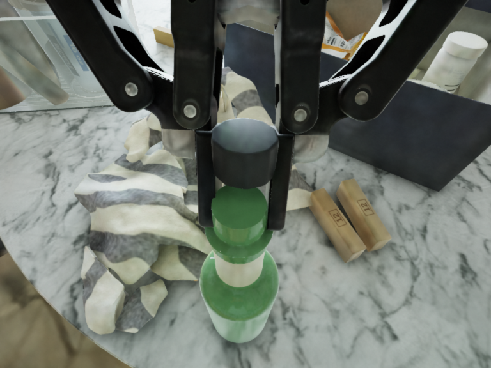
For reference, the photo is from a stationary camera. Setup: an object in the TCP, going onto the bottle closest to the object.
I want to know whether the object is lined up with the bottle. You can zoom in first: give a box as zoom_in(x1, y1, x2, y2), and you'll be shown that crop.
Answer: zoom_in(170, 110, 320, 260)
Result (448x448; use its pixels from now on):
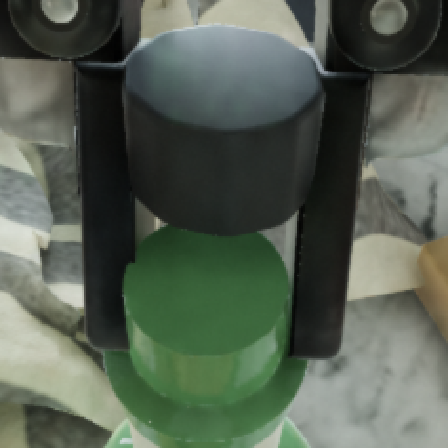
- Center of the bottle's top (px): [206, 281]
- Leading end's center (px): [220, 175]
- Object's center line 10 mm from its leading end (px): [223, 108]
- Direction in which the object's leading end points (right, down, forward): [-0.04, 0.73, 0.68]
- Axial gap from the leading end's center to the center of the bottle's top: 6 mm
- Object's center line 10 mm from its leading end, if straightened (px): [221, 118]
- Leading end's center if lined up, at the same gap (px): [206, 251]
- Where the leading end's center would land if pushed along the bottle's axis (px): [219, 206]

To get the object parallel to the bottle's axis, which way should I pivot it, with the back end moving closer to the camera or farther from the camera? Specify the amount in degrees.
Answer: Closer, 10°

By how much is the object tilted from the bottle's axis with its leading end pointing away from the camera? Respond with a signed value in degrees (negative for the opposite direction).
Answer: -10

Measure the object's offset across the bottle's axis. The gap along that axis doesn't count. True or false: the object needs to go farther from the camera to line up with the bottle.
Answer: False

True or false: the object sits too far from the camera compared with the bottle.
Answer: True
